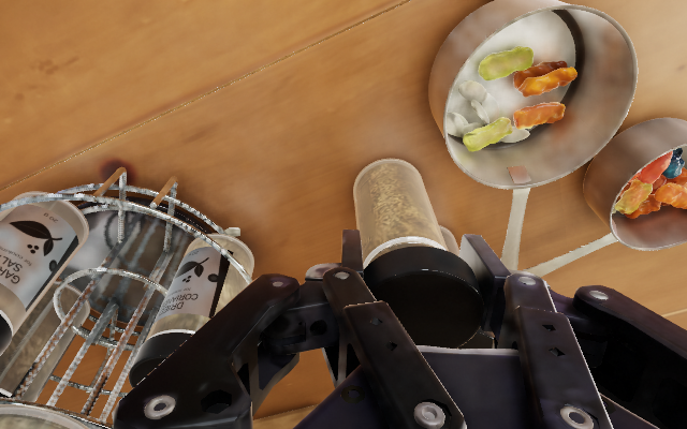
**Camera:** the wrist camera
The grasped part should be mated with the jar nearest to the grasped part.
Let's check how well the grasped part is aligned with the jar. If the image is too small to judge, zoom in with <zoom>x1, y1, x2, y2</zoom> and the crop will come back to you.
<zoom>230, 90, 530, 390</zoom>
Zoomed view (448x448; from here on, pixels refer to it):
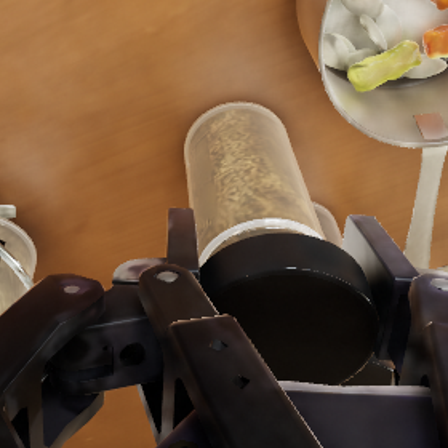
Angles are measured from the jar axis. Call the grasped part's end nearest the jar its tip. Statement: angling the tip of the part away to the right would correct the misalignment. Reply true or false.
false
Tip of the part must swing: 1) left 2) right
1
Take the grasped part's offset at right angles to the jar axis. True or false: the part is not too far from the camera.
True
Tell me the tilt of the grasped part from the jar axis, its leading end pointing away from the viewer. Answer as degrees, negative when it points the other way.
+2.3
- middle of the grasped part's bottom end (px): (276, 301)
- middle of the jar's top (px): (264, 276)
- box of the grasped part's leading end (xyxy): [187, 231, 368, 361]
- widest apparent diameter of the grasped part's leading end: 182 px
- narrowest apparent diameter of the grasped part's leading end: 128 px
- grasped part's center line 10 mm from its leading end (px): (281, 332)
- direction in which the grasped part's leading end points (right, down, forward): [0.04, -0.56, 0.82]
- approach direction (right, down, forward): [-0.03, -0.58, 0.81]
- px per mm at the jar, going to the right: 3.2
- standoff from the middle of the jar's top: 32 mm
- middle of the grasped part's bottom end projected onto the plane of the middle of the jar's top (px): (257, 220)
